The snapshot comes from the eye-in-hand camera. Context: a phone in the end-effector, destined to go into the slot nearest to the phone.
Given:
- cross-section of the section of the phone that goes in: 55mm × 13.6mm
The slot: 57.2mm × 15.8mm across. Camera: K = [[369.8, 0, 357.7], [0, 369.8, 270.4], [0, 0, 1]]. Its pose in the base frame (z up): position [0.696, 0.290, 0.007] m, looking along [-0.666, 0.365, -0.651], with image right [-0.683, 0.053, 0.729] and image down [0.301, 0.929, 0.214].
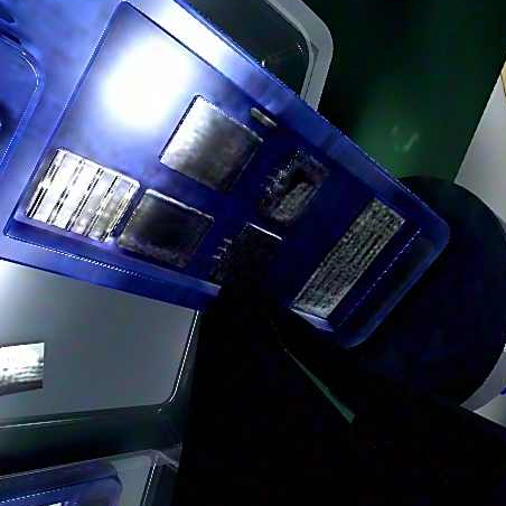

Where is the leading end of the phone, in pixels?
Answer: [395, 284]
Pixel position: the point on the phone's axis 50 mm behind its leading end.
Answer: [283, 227]
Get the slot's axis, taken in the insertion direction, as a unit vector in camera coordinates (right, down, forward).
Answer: [0.62, 0.20, 0.76]
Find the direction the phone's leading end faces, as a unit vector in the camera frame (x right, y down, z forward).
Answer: [0.65, 0.32, 0.69]
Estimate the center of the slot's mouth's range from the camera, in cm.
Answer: 13.5 cm
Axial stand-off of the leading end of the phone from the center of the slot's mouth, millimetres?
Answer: 2.6 mm
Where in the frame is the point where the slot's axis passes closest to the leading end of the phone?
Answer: [383, 293]
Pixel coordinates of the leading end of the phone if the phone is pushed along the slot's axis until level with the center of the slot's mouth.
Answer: [399, 285]
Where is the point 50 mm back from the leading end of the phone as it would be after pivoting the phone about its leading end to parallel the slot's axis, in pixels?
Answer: [286, 250]
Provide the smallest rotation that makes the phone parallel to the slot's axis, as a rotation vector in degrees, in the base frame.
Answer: [-3, -5, 6]
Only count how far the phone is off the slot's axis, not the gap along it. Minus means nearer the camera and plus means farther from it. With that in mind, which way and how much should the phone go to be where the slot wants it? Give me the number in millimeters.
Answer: +4.1 mm
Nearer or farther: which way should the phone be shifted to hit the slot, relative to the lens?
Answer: Farther
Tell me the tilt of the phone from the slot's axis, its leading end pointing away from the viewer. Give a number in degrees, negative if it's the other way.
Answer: -5
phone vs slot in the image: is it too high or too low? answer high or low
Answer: high
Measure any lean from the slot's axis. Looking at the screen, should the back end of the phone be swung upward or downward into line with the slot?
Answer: downward
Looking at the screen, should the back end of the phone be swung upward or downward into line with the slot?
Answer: downward
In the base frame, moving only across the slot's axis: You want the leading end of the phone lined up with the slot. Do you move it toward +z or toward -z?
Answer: -z
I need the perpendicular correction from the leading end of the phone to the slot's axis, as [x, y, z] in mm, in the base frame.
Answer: [2.0, 3.6, -4.0]
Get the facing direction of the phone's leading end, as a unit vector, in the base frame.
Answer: [-0.81, 0.58, 0.09]
